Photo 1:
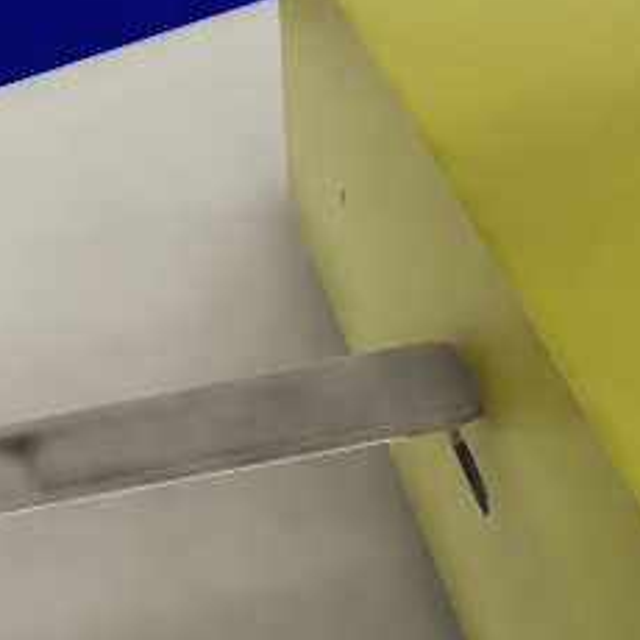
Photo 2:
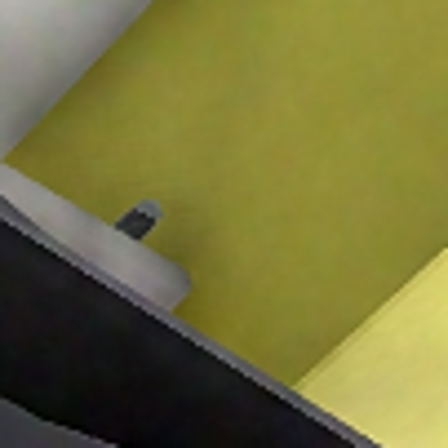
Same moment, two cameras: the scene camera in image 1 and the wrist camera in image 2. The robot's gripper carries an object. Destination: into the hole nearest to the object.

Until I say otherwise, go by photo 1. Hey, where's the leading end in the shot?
x=467, y=377
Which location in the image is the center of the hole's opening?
x=466, y=461
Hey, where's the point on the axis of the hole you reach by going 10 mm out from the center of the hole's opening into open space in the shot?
x=358, y=476
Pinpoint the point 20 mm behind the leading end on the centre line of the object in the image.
x=244, y=421
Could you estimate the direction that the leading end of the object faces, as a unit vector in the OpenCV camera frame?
[0.97, -0.20, -0.14]
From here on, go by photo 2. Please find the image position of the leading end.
x=160, y=310
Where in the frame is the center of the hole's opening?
x=116, y=242
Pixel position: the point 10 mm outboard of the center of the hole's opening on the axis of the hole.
x=66, y=217
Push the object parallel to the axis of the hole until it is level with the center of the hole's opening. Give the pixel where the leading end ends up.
x=161, y=310
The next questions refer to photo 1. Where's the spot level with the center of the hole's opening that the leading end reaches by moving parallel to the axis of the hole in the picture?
x=471, y=377
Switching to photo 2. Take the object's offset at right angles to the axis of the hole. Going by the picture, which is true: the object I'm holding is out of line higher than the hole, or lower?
lower
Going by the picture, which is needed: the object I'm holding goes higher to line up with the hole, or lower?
higher
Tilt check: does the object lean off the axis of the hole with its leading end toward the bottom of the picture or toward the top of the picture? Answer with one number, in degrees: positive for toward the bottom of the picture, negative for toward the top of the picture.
+2
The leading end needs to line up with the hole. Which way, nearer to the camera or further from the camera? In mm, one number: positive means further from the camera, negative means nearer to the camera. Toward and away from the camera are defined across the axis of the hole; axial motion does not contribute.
+9
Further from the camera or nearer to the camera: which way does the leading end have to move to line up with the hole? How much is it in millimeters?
further, 9 mm
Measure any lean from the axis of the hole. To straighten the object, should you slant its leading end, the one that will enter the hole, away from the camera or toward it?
away
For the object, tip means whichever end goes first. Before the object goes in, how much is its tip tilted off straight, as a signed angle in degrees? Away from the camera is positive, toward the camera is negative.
-4°
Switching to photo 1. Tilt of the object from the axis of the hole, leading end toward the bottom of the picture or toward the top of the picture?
up
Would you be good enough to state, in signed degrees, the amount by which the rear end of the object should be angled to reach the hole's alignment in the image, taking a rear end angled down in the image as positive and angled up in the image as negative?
-3°
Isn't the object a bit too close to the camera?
Yes
